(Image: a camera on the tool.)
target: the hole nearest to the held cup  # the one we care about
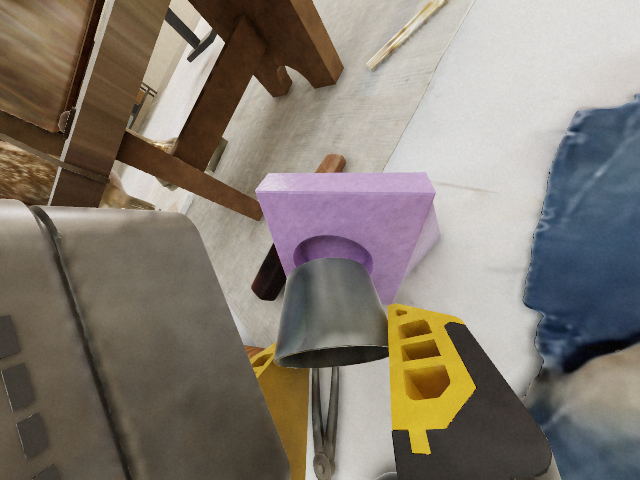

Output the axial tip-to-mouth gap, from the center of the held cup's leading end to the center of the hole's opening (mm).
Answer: 17.5 mm
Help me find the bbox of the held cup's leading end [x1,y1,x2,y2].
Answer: [286, 255, 368, 295]
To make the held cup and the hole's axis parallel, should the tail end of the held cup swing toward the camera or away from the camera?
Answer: toward
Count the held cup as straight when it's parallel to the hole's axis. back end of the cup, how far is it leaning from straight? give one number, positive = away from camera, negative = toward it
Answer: +4°
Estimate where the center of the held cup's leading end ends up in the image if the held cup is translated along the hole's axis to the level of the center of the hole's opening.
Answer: (331, 257)
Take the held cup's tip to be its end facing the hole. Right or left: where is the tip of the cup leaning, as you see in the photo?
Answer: left
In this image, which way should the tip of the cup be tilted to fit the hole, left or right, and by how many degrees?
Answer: Right, 14 degrees
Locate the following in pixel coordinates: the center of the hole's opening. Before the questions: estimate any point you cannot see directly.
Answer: (332, 264)
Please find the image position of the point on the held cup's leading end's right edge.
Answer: (367, 277)
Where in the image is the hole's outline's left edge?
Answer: (293, 257)
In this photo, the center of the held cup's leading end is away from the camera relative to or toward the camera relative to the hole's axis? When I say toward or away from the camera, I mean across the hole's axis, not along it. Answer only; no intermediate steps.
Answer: toward
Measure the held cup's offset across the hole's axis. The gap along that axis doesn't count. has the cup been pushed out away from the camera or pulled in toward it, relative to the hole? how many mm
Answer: pulled in toward the camera, 7.3 mm
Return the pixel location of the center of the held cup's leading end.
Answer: (327, 278)
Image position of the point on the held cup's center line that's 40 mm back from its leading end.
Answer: (335, 350)
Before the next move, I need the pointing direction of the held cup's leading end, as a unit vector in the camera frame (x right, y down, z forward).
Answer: [-0.07, -0.76, 0.64]
